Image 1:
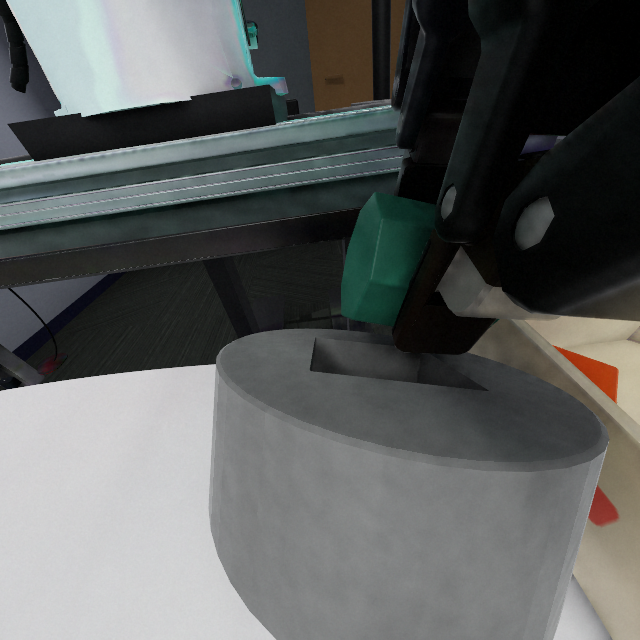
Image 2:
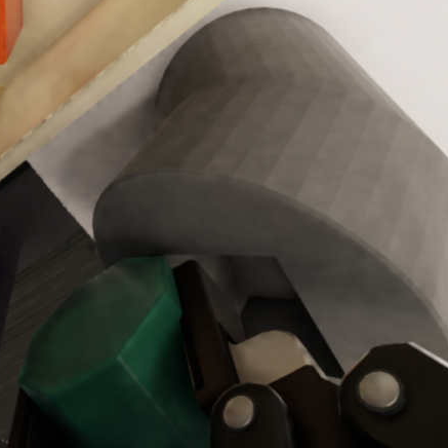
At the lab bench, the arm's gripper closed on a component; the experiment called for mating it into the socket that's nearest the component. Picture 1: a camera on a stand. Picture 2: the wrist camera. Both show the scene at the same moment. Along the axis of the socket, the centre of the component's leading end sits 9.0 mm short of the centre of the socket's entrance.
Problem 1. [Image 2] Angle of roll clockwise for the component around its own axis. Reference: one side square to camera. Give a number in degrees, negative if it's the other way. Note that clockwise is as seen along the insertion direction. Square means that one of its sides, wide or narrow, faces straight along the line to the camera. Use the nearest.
33.8
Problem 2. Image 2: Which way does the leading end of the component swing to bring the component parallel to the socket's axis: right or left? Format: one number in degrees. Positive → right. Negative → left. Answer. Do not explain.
-4.7
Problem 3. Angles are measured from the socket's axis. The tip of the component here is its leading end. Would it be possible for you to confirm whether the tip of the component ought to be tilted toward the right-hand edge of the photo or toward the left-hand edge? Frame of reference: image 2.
It ought to be tilted toward the left-hand edge.
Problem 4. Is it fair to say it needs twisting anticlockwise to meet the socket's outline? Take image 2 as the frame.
No
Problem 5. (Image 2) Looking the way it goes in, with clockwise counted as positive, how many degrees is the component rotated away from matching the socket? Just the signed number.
-6.6
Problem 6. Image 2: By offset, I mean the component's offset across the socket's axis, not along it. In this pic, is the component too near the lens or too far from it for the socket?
Too near
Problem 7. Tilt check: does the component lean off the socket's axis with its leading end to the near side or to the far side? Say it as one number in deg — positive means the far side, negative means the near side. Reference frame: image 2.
0.4
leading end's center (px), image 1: (403, 327)
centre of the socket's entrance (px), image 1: (380, 357)
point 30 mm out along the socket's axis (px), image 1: (394, 257)
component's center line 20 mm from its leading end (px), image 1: (415, 267)
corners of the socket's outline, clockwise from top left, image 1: (315, 337), (423, 349), (489, 391), (307, 371)
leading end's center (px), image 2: (187, 317)
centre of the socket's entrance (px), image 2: (242, 313)
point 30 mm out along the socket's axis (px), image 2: (186, 426)
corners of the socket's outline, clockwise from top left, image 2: (146, 253), (274, 256), (351, 381), (219, 354)
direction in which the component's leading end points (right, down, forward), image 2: [0.59, -0.56, 0.57]
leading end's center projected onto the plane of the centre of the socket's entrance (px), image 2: (204, 289)
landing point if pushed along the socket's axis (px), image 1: (399, 354)
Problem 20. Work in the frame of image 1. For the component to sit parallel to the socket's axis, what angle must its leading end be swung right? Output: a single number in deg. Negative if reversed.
2.6
